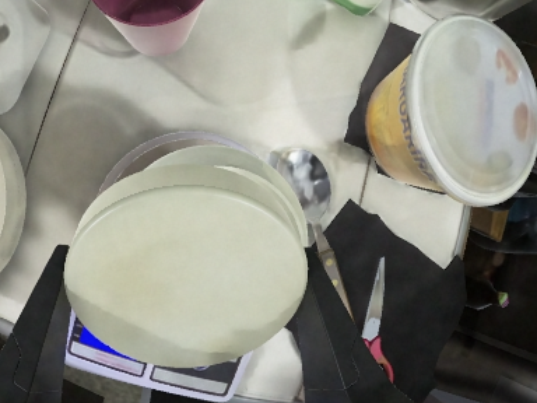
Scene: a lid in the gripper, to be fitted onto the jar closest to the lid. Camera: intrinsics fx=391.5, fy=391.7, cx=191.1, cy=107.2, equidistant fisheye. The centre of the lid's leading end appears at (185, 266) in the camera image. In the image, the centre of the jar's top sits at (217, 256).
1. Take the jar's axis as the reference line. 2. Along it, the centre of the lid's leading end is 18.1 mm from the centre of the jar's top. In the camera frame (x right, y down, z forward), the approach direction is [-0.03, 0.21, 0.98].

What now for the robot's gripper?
Tilt the lid's rear end 27° up in the image, pivoting on its leading end. Move the lid 12.6 mm right. Then guide it straight on.
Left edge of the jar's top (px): (124, 256)
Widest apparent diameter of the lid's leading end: 223 px
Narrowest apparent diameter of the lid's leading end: 175 px
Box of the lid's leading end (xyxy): [73, 164, 296, 339]
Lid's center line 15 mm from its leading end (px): (187, 295)
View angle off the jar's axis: 11°
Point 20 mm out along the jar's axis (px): (223, 266)
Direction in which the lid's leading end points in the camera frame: [-0.04, -0.26, 0.96]
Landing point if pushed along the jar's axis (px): (185, 258)
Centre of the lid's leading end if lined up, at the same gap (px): (222, 265)
